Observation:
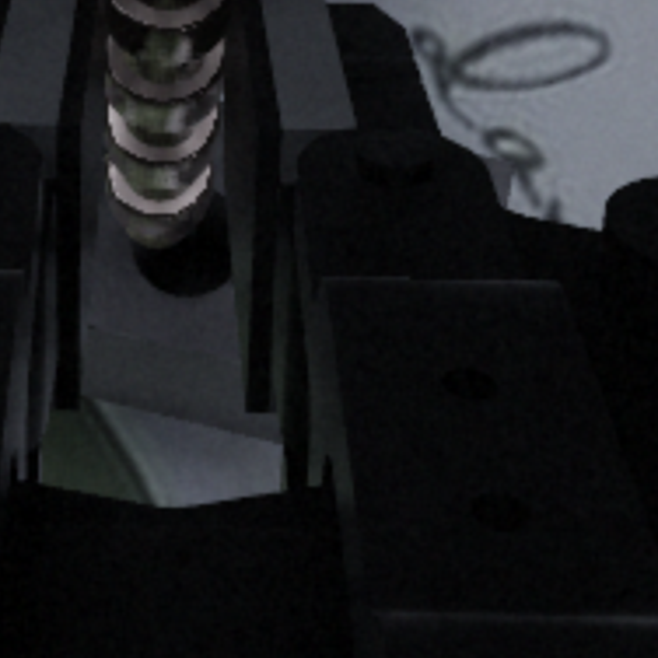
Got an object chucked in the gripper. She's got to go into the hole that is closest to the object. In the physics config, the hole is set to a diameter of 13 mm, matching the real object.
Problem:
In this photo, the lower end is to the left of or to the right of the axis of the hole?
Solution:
Left
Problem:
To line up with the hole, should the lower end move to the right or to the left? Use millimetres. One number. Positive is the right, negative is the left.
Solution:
2.7
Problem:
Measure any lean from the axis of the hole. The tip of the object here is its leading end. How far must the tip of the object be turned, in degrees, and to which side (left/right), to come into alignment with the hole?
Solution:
5 degrees, right
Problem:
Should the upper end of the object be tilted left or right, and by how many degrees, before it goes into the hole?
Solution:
Left, 5 degrees
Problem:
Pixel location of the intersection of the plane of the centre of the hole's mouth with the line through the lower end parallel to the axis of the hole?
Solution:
(159, 222)
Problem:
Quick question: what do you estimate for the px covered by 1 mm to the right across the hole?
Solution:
8.9
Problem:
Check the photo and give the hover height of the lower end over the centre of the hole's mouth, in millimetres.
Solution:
2.5
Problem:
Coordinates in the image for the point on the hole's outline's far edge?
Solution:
(175, 186)
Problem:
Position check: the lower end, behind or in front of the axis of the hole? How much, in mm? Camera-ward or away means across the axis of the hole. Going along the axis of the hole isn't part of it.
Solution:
2.8 mm behind
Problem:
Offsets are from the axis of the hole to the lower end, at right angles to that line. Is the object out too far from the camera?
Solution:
Yes
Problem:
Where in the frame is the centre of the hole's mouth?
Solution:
(188, 240)
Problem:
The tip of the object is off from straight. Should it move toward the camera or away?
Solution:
toward
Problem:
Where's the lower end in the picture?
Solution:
(157, 215)
